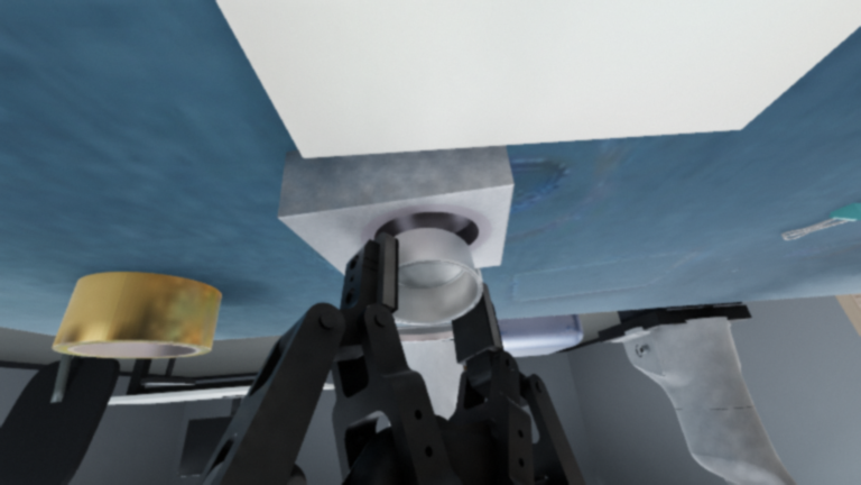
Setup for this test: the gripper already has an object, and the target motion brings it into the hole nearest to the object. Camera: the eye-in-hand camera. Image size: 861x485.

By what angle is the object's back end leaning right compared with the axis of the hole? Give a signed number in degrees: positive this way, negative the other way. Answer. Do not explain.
0.8
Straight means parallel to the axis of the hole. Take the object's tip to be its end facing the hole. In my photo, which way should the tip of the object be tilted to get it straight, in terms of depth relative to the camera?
Toward the camera
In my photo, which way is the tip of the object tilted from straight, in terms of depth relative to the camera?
Away from the camera
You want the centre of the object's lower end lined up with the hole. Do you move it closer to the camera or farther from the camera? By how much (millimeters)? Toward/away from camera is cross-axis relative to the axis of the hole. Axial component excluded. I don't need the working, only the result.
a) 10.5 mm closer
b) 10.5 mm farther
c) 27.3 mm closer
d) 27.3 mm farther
a
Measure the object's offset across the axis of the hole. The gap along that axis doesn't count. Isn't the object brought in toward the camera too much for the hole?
No
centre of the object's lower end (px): (424, 260)
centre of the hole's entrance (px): (426, 238)
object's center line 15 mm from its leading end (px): (426, 285)
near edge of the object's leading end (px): (421, 226)
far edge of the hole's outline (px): (428, 257)
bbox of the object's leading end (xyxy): [376, 226, 471, 288]
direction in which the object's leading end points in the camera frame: [-0.08, -0.72, 0.69]
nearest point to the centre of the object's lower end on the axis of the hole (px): (427, 252)
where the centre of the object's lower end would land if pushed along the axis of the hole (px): (423, 247)
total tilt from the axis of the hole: 18.6°
